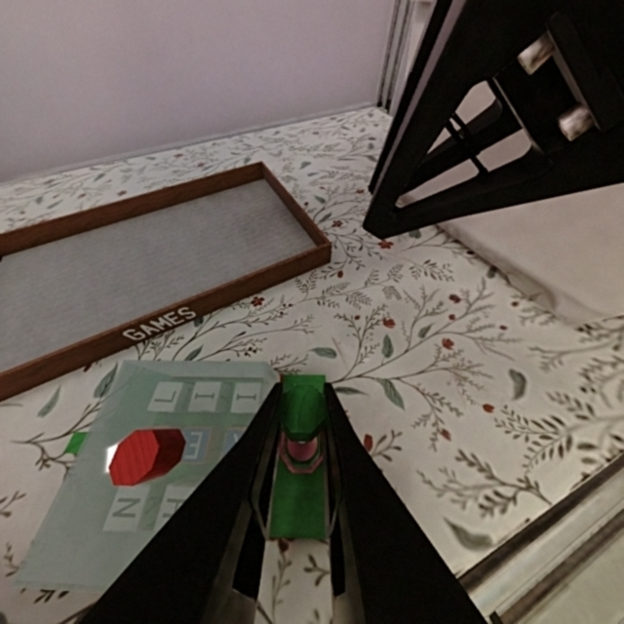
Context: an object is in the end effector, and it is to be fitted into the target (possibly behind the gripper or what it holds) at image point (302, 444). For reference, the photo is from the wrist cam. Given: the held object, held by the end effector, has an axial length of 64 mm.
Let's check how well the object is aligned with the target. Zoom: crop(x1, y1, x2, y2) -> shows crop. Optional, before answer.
crop(150, 360, 390, 600)
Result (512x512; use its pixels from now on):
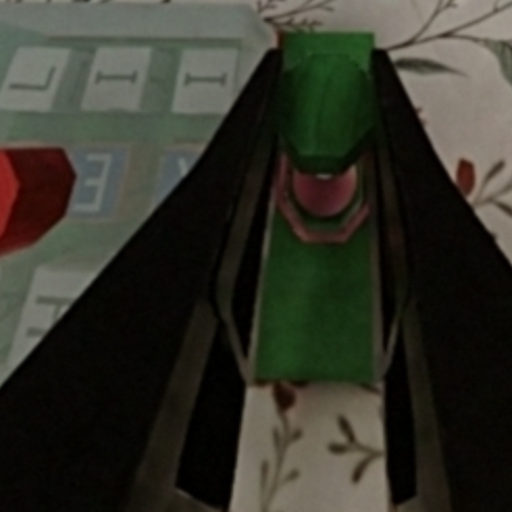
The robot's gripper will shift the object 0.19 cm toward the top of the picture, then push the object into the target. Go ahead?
Not yet. Swing the object's rear end 4° left and 20° toward the bottom of the picture, pivoting on its leading end. Then make that move, and guide it straight in.
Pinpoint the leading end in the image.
[324, 190]
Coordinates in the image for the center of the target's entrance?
[325, 180]
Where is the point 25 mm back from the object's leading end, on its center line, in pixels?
[324, 162]
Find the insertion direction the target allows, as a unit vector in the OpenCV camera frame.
[0.03, 0.49, 0.87]
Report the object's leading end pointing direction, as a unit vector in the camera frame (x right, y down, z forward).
[-0.03, 0.76, 0.64]
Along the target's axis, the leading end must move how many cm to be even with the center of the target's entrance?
Can't tell exactly from nearly end-on: probably 0.40 to 2.20 cm. A look from the side would settle it.
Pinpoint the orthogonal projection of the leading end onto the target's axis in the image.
[323, 182]
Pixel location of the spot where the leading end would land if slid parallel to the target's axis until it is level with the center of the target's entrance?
[326, 187]
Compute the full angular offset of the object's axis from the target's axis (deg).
21°
